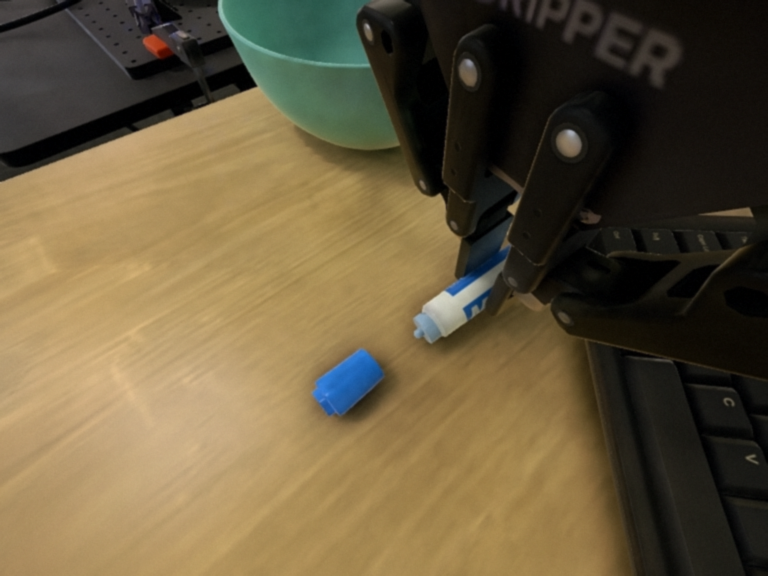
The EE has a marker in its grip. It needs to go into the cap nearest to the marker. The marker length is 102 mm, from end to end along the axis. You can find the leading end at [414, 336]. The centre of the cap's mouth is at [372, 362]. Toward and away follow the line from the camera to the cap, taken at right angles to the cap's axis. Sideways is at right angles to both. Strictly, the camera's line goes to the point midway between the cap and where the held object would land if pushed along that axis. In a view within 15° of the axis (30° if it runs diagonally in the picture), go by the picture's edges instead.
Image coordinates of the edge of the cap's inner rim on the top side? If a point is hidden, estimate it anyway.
[361, 349]

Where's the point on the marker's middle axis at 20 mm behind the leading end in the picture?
[450, 310]

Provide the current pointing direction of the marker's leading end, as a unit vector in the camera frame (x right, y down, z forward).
[-0.82, 0.56, -0.14]

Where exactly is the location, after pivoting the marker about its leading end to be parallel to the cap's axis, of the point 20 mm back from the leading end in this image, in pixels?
[445, 309]

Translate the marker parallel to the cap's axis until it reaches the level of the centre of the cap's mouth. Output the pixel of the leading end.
[378, 368]

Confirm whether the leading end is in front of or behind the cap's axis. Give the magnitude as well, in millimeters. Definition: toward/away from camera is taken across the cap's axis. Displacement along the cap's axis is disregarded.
Can't tell exactly from this view: somewhere between 9.0 mm in front and 1.0 mm behind. I'd look again from closer, or from another side.

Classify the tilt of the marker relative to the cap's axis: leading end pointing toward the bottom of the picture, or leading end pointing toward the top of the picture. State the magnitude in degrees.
Up, 5.0°

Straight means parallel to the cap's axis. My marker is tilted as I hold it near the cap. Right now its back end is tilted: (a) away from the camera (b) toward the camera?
b

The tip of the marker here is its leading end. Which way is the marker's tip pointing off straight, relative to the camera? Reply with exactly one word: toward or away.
away

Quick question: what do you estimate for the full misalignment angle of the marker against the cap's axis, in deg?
12.1°
